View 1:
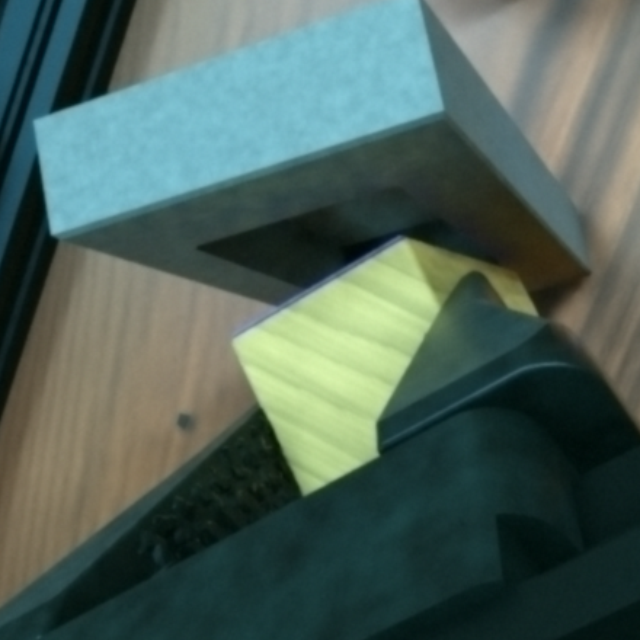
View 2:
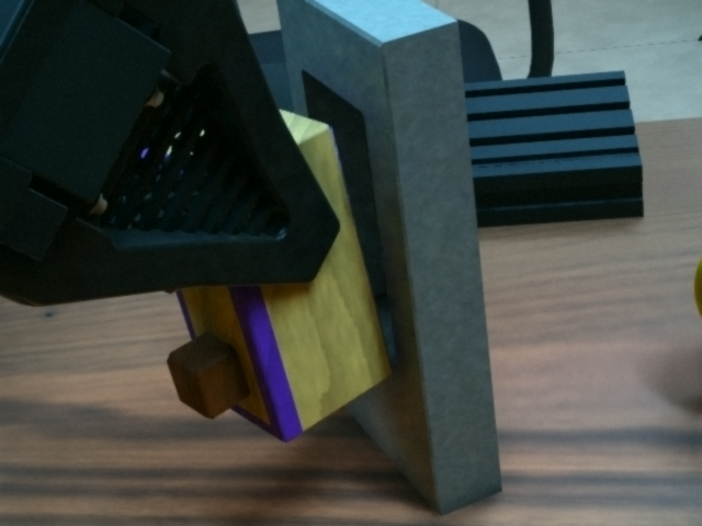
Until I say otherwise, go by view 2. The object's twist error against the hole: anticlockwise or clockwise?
The twist error is anticlockwise.
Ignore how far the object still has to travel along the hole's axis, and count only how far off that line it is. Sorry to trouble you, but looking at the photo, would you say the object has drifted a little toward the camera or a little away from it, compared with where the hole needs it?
toward
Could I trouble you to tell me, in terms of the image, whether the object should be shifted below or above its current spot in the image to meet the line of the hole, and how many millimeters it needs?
Above, 1.5 mm
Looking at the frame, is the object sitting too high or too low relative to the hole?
Too low
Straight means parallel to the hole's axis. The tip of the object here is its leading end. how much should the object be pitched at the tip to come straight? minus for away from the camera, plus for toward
+9.5°
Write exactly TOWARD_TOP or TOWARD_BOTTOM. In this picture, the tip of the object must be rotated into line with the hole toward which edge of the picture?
TOWARD_BOTTOM
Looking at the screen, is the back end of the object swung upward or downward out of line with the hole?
downward
